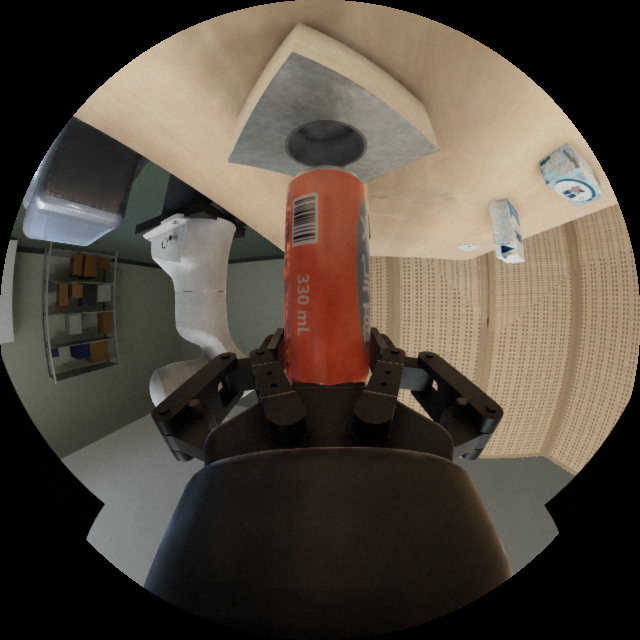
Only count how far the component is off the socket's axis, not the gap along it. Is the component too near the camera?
No
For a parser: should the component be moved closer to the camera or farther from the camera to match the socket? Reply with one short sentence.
It should be moved closer to the camera.
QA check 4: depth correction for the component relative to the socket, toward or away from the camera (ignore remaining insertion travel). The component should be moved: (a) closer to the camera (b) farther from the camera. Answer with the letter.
a
